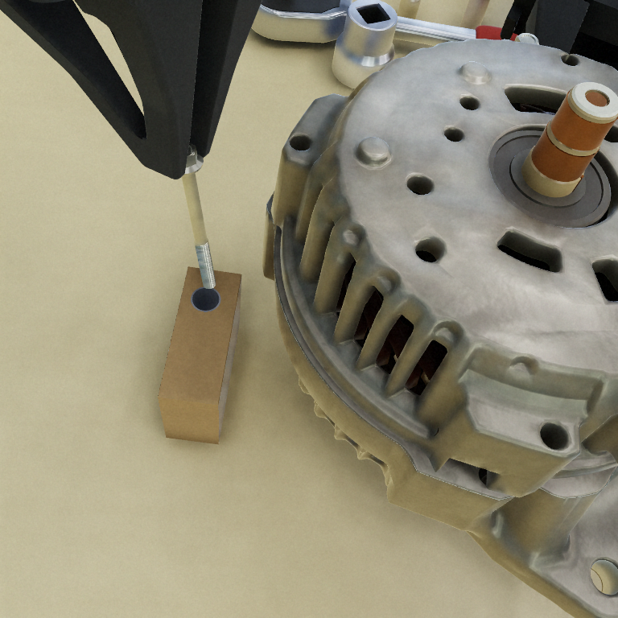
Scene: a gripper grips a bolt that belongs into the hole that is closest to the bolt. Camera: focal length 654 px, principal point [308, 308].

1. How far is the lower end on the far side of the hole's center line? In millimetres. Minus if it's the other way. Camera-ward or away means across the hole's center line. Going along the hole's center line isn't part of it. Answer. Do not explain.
+5.2
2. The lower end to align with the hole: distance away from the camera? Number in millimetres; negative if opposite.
-5.2
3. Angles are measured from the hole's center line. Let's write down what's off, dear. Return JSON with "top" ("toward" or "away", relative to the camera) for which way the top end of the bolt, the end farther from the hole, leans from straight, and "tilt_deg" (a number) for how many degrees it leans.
{"top": "away", "tilt_deg": 6}
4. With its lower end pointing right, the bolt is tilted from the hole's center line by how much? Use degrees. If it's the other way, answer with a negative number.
+6
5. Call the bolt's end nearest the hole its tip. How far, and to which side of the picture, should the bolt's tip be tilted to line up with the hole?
6° to the left
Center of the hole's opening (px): [205, 299]
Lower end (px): [209, 284]
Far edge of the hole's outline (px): [205, 287]
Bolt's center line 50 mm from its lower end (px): [190, 184]
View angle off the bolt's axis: 39°
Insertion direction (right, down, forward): [-0.12, 0.51, 0.85]
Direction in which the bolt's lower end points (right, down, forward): [0.00, 0.59, 0.81]
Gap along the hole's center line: 1.4 mm
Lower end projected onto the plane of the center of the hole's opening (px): [209, 287]
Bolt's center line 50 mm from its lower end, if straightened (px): [207, 196]
